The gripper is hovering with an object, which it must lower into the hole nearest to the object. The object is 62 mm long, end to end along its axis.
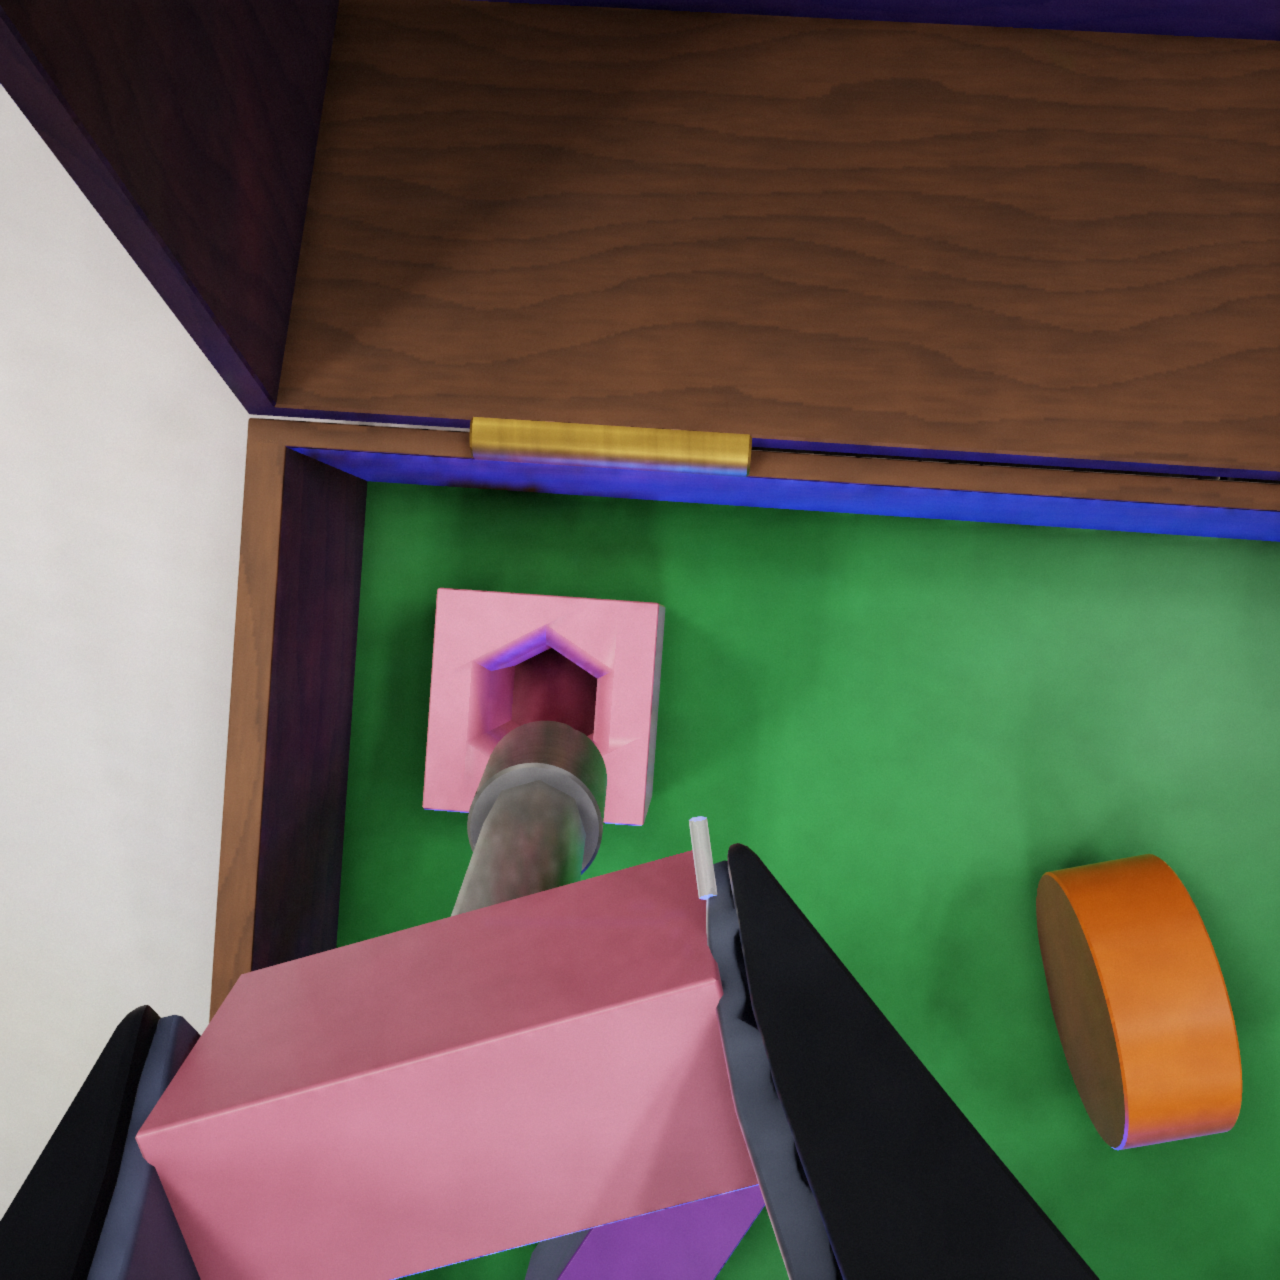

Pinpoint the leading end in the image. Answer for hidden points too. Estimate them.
[546, 778]
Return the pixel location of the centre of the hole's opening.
[540, 707]
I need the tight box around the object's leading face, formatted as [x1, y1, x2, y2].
[486, 719, 607, 835]
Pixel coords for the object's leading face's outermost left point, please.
[485, 778]
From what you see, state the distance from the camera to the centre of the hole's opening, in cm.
15.9 cm
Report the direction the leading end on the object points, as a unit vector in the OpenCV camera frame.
[0.00, -0.20, 0.98]
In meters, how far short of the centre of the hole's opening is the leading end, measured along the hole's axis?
Unclear when looking along the axis: roughly 0.0170 to 0.0330 m. A look from the side would help.
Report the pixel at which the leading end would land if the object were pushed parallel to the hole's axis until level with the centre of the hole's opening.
[576, 748]
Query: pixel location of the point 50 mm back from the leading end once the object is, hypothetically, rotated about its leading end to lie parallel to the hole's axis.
[445, 878]
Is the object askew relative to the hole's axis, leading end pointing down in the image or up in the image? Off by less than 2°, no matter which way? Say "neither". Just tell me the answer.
Up
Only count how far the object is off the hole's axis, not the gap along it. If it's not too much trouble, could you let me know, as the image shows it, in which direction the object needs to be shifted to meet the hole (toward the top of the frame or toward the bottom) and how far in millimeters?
Toward the top of the frame, 4.8 mm
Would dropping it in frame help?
No
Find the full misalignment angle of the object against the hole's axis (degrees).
11°
